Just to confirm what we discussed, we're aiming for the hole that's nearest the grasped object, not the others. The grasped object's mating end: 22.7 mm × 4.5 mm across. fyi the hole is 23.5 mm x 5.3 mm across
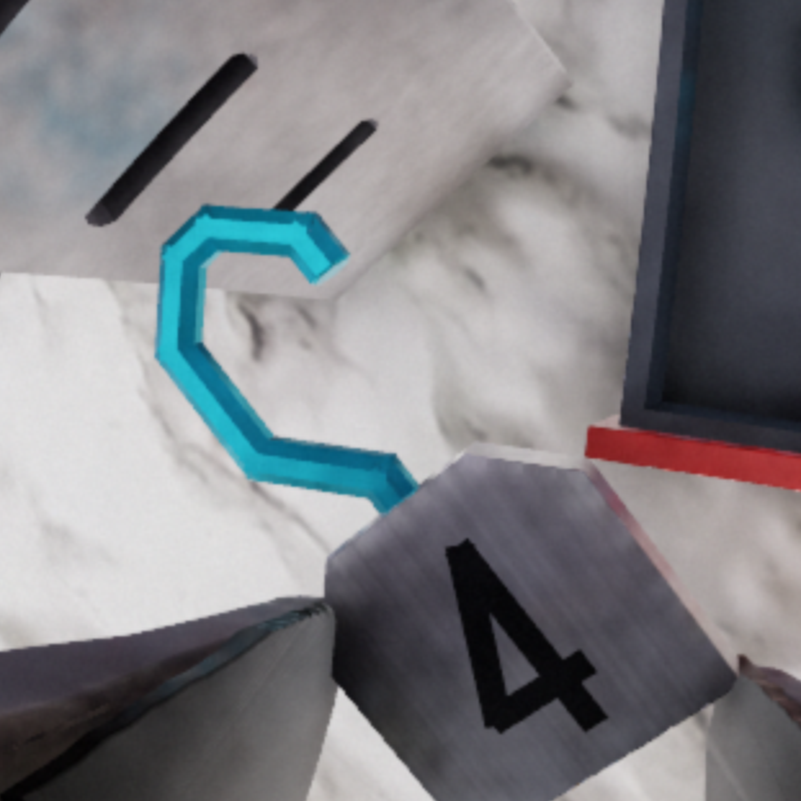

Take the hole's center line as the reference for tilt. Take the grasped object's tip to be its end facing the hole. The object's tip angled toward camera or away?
toward
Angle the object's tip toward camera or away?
away
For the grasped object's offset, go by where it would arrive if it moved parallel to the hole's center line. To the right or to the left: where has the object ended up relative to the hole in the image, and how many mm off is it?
To the left, 3.8 mm
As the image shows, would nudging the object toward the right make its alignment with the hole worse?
No
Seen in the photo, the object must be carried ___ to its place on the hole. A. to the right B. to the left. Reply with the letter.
A
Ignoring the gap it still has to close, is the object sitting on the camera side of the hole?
No
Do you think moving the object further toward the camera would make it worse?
No
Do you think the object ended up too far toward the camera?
No
